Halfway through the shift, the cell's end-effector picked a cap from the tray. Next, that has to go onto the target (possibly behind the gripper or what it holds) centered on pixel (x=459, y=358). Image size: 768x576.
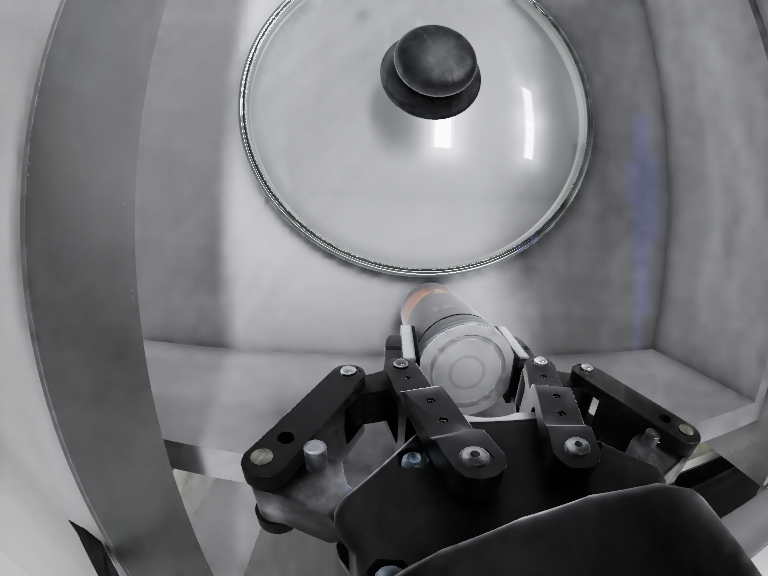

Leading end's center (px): (460, 359)
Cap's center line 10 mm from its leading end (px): (465, 369)
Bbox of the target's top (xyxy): [414, 313, 503, 399]
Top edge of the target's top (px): (462, 313)
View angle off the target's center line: 25 degrees
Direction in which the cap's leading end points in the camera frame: [-0.01, -0.22, 0.98]
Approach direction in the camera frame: [-0.02, -0.17, 0.99]
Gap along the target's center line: 2.3 mm
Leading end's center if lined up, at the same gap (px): (461, 360)
